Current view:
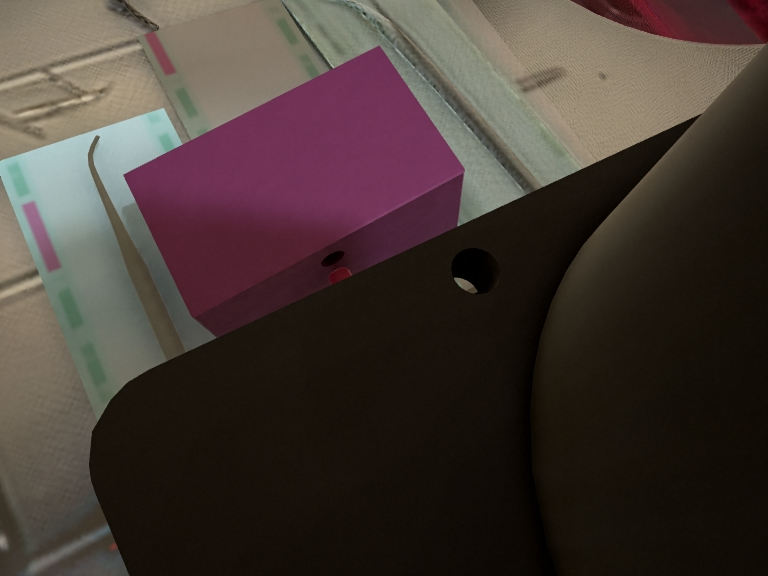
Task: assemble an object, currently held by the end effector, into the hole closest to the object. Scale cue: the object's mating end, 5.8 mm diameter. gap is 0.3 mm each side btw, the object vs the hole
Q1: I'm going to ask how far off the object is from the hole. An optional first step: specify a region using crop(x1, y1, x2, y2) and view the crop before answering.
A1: crop(280, 220, 380, 320)
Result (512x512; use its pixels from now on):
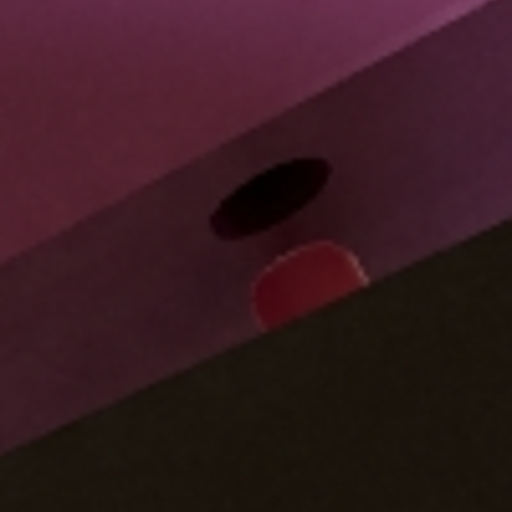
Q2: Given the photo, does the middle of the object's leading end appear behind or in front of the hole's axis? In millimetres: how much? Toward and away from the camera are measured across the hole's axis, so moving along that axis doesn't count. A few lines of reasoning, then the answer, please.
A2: Leading end at (293, 269), hole at (270, 198)
Gap along the axis ≈ 1.6 mm
Pushed straight in, it lands at (277, 242)
Its miss has a component of 41.7 px away from the viewer
Scale that way ≈ 7.92 px/mm
Offset = 41.7 / 7.92 = 5.3 mm
So: behind, 5.3 mm
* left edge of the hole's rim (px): (208, 233)
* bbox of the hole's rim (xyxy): [208, 157, 331, 239]
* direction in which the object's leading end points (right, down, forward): [-0.50, -0.81, 0.29]
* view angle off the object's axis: 70°
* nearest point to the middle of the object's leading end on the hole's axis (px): (286, 226)
